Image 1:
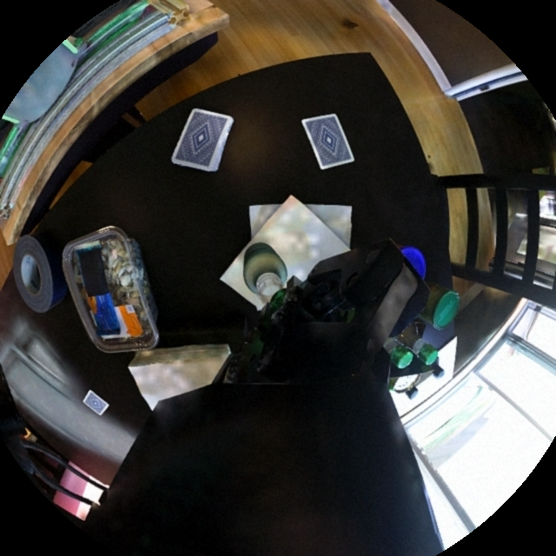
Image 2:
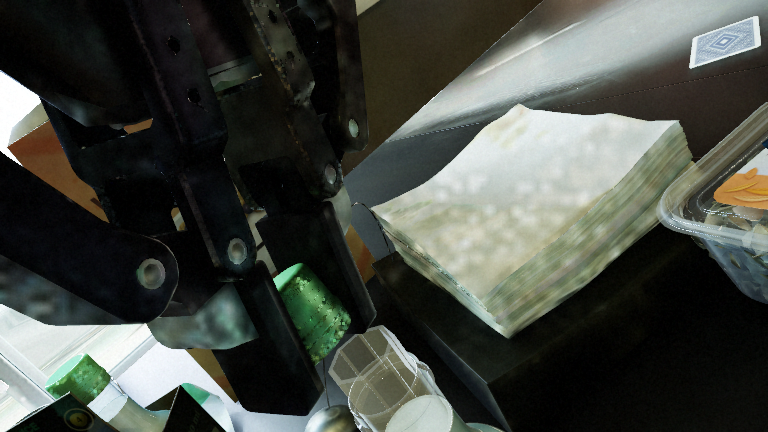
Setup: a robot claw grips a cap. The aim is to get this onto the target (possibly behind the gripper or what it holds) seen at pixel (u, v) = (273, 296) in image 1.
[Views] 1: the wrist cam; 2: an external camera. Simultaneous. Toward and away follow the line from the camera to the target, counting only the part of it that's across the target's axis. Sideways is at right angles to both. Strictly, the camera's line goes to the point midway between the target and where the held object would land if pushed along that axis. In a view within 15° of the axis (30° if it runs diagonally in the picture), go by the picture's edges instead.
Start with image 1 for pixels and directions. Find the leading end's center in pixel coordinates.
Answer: (286, 301)
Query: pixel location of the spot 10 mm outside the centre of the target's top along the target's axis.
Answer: (274, 301)
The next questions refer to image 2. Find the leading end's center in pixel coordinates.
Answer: (314, 348)
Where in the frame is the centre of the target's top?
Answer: (360, 354)
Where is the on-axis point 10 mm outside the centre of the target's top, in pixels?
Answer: (340, 327)
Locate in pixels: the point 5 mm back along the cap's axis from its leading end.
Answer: (302, 334)
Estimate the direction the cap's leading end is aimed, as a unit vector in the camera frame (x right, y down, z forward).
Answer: [0.62, 0.77, 0.17]
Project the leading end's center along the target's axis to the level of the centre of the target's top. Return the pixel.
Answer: (333, 370)
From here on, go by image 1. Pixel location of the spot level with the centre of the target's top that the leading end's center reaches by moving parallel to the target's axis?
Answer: (284, 297)
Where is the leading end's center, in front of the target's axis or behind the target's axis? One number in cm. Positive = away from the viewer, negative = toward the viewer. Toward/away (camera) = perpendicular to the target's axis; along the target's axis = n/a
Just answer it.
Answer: +0.40
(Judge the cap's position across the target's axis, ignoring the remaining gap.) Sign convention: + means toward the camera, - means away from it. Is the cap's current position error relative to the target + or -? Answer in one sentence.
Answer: The error is -.
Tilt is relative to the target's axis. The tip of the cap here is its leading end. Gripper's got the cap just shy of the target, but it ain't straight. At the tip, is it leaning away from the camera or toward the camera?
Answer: Toward
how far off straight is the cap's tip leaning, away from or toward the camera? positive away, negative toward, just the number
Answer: -13°
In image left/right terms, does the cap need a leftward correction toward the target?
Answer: Yes
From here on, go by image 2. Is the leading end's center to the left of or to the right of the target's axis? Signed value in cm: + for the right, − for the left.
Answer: -0.84
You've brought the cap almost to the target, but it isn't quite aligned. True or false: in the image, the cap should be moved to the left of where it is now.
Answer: False
